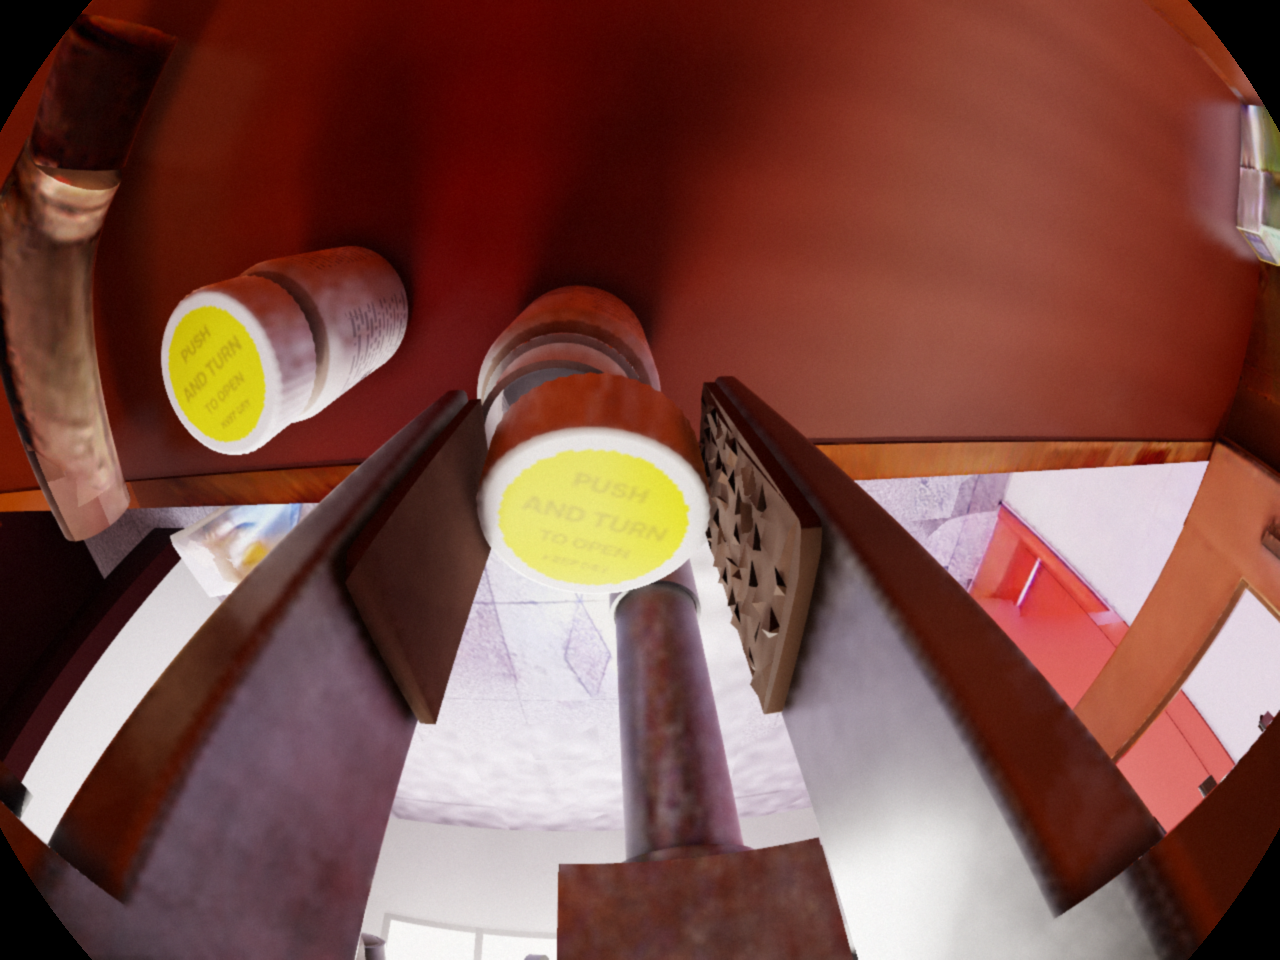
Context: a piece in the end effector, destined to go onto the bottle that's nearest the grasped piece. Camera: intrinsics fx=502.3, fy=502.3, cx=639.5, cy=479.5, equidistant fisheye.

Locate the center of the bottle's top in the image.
(558, 442)

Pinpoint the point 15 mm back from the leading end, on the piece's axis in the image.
(593, 526)

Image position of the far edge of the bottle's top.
(552, 514)

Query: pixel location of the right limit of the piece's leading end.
(696, 476)

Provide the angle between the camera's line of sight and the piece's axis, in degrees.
38 deg

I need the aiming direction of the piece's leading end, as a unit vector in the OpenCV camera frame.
[-0.06, -0.64, 0.76]

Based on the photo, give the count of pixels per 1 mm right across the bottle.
5.5

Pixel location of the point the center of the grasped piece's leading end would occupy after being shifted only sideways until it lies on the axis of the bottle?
(557, 451)

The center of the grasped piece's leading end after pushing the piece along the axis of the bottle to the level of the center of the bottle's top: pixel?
(594, 456)

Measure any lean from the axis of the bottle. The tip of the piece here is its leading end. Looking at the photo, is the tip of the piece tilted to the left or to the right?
To the left.

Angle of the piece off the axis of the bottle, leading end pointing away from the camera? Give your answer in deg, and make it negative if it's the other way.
-11

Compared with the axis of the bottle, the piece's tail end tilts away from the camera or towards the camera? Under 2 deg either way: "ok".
Away

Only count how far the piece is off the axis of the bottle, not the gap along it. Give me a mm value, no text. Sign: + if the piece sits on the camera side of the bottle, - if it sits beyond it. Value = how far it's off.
-2.1
